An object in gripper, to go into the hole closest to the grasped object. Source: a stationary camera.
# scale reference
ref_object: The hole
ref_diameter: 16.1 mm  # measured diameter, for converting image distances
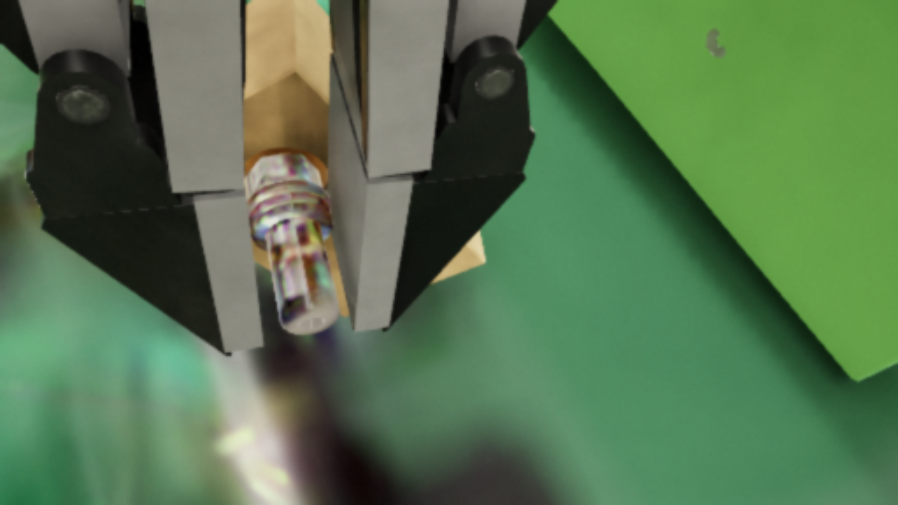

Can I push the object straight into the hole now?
Not yet. Tilt the object's tail end 9° left and 2° toward the camera, pivoting on its leading end. Move the object 0.8 mm right and 5.1 mm away from the camera. Then slide it straight in.
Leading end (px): (281, 172)
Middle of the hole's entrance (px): (285, 176)
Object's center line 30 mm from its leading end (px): (310, 317)
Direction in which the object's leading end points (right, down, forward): [-0.28, -0.84, 0.47]
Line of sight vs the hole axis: 50°
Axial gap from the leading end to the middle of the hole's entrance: 3.5 mm
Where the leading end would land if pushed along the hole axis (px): (281, 158)
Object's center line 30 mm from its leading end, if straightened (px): (281, 317)
